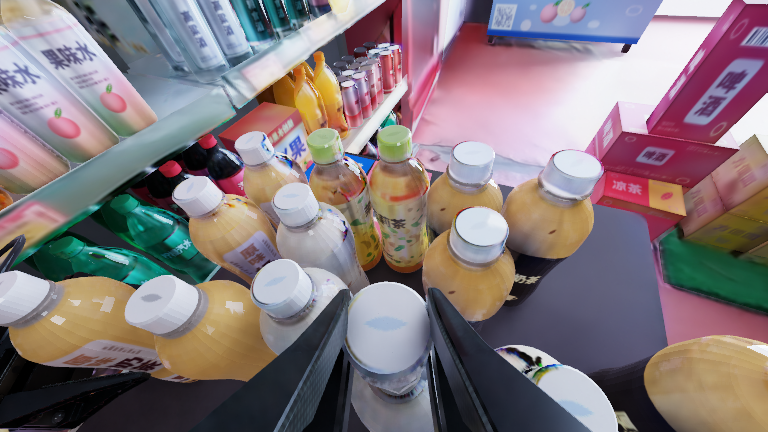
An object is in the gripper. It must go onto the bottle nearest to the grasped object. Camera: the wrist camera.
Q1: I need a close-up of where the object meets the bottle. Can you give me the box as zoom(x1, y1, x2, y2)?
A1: zoom(310, 260, 460, 410)
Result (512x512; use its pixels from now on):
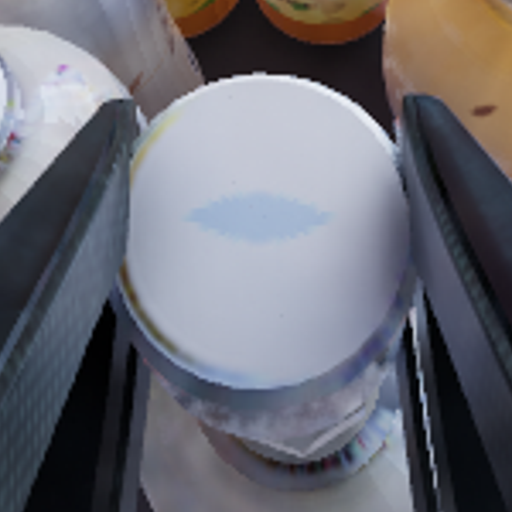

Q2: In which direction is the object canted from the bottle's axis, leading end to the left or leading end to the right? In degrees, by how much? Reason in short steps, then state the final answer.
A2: Leading end at [269, 272]
10 mm back along its center line: [264, 244]
If it were straight, that would be at [263, 249]
The difference has a component of 0.6 px to the right
At about 9.86 px/mm, that's 0.6 / 9.86 = 0.1 mm
Its tail end leans asin(0.1 / 10) = 1° that way, so its leading end points to the left
Final answer: 1 degree left

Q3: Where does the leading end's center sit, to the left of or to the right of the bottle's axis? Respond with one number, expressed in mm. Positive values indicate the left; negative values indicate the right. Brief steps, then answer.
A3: Leading end at [269, 272], bottle at [288, 336]
Gap along the axis ≈ 30.5 mm
Pushed straight on, it lands at [283, 324]
Its miss has a component of 4.3 px to the left
Scale that way ≈ 7.3 px/mm
Offset = 4.3 / 7.3 = 0.6 mm
Final answer: 0.6

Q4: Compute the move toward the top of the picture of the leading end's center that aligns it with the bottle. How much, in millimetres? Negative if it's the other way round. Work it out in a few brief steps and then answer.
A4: Leading end at [269, 272], bottle at [288, 336]
Gap along the axis ≈ 30.5 mm
Pushed straight on, it lands at [283, 324]
Its miss has a component of 11.9 px toward the top of the picture
Scale that way ≈ 8.23 px/mm
Offset = 11.9 / 8.23 = 1.4 mm
Final answer: -1.4

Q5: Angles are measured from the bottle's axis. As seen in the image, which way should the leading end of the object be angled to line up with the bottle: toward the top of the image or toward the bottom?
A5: top
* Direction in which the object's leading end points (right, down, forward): [0.07, 0.65, 0.76]
